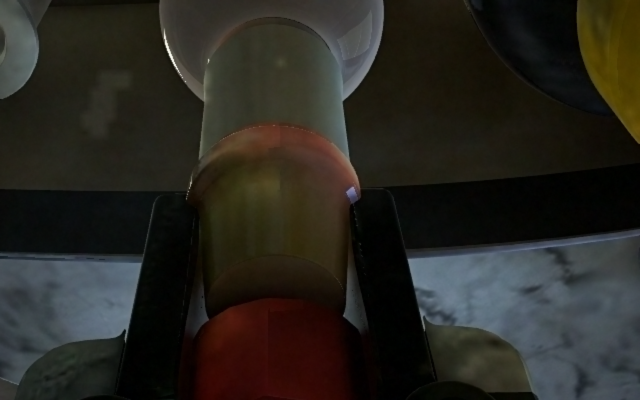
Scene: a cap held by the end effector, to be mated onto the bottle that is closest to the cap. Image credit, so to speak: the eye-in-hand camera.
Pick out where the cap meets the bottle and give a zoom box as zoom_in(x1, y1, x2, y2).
zoom_in(120, 160, 360, 400)
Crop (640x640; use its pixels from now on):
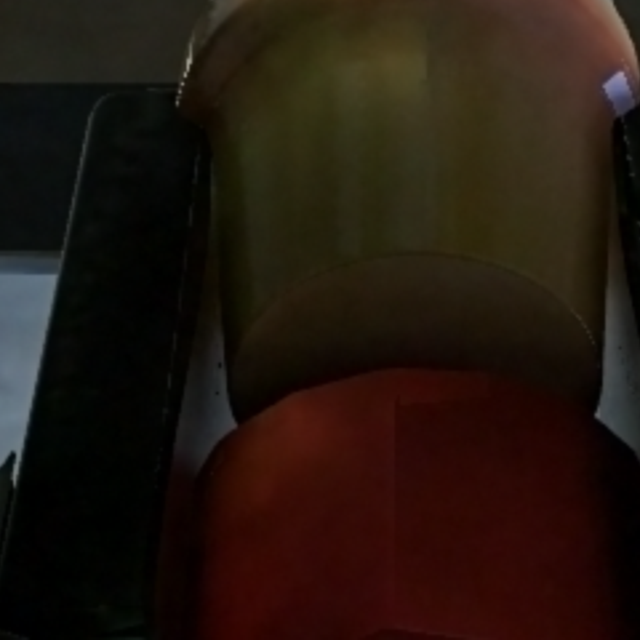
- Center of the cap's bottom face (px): x=421, y=534
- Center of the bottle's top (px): x=416, y=390
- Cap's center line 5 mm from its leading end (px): x=422, y=617
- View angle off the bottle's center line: 46°
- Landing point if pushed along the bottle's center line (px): x=420, y=494
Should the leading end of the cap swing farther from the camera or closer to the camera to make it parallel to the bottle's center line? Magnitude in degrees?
0°
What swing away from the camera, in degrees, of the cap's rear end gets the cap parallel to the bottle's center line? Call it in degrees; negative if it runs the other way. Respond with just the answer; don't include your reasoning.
0
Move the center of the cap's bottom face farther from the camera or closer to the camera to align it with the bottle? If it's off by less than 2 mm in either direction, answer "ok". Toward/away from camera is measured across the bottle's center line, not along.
Closer
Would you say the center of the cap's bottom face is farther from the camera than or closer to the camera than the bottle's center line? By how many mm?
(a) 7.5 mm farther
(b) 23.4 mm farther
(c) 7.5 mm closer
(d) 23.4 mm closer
a
